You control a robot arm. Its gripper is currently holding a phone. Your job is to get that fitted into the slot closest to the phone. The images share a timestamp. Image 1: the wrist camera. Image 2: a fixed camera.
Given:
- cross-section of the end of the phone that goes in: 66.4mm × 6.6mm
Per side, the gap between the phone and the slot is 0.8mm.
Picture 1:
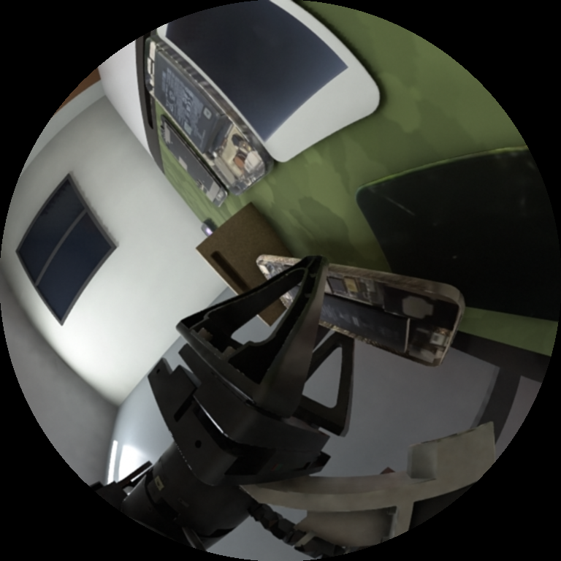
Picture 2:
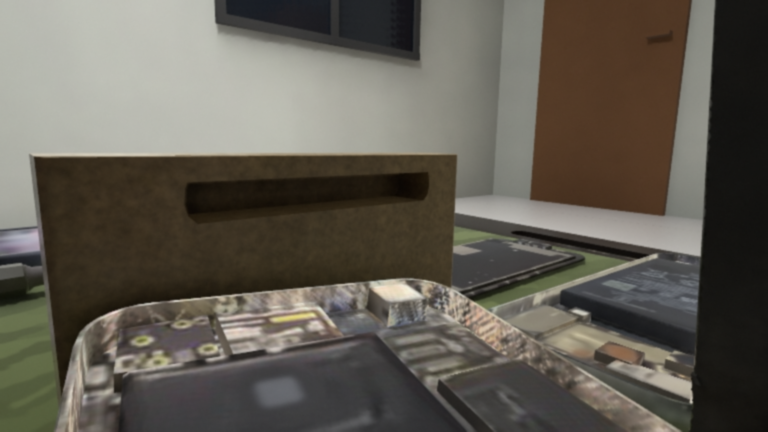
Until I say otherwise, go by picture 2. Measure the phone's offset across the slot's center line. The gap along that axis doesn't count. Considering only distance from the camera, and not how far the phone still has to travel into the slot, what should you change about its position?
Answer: Move it farther from the camera
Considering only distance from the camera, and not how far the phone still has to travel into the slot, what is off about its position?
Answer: It is too close to the camera
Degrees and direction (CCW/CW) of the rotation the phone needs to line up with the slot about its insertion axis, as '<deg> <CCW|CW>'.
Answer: 2.7 CCW
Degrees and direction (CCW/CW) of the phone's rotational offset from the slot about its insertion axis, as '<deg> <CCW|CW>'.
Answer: 2.7 CW
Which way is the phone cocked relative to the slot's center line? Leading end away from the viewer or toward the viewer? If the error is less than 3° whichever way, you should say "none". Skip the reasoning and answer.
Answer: away
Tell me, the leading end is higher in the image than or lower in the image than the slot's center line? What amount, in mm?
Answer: lower, 24.8 mm
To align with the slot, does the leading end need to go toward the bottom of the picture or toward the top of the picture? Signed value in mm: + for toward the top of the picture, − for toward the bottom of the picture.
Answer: 24.8
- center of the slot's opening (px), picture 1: [239, 280]
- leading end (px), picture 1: [274, 284]
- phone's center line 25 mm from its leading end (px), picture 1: [294, 291]
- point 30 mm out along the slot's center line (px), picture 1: [249, 284]
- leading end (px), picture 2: [289, 302]
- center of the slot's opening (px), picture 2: [332, 193]
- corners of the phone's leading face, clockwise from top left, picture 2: [117, 303], [413, 275], [409, 300], [118, 338]
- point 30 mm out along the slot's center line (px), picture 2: [421, 208]
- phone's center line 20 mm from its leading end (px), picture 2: [329, 355]
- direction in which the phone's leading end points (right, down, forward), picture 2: [-0.48, -0.25, 0.84]
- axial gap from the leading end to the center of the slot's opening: 15.5 mm
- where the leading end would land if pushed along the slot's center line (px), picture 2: [254, 282]
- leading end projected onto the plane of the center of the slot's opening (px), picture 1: [267, 282]
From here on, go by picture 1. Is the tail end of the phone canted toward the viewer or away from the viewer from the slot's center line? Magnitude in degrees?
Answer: away, 12.9°
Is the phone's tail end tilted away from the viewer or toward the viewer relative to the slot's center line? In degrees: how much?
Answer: away, 12.9°
